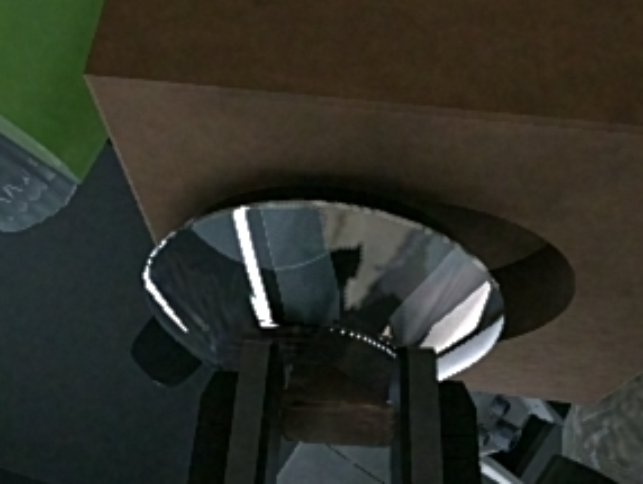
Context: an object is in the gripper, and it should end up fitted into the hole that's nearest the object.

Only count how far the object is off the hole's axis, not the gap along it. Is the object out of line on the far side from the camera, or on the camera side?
On the camera side, 9 mm.
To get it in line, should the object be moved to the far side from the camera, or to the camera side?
To the far side from the camera, 9 mm.
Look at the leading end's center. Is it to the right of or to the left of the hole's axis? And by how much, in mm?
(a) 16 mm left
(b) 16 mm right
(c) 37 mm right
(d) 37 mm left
a
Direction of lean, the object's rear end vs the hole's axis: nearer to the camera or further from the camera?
Nearer
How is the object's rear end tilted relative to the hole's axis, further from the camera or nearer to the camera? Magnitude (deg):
Nearer, 8 degrees
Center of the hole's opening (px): (392, 289)
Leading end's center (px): (322, 289)
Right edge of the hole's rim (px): (567, 307)
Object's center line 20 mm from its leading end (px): (313, 367)
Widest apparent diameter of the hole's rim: 350 px
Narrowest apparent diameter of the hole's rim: 149 px
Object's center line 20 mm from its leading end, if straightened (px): (311, 372)
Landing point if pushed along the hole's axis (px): (325, 266)
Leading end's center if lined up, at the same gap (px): (390, 312)
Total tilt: 8 degrees
